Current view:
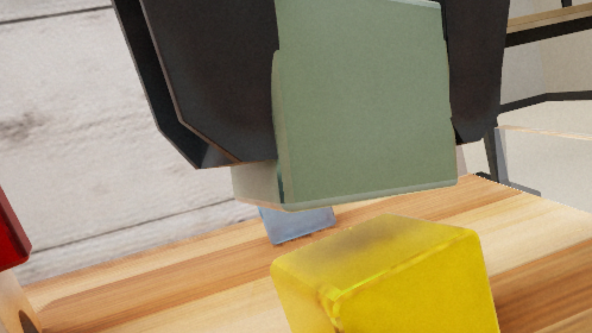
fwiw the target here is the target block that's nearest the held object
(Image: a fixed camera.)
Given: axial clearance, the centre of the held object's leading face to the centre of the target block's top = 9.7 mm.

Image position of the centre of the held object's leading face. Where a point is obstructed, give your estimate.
(343, 196)

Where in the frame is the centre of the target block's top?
(367, 243)

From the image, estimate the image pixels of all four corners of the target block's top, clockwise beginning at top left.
(266, 260), (390, 208), (477, 225), (330, 300)

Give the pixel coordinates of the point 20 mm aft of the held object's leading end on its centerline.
(331, 78)

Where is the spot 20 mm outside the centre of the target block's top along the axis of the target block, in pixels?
(335, 136)

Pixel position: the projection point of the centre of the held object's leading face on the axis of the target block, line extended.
(352, 193)

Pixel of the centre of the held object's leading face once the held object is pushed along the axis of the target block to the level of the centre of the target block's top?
(358, 247)

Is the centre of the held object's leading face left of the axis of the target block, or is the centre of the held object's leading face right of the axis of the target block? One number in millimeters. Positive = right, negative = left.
-1.6

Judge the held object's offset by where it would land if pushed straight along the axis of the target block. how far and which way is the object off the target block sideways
1.6 mm left

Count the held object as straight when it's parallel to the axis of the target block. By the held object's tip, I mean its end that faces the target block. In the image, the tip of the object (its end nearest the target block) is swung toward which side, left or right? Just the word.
left

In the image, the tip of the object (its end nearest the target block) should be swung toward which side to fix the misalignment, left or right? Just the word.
right

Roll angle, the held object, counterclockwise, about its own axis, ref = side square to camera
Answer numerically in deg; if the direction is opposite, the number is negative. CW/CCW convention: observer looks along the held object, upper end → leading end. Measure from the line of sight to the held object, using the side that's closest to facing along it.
+24

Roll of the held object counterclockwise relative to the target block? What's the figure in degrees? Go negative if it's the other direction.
0

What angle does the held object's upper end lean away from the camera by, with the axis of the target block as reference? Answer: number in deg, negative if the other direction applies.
+7
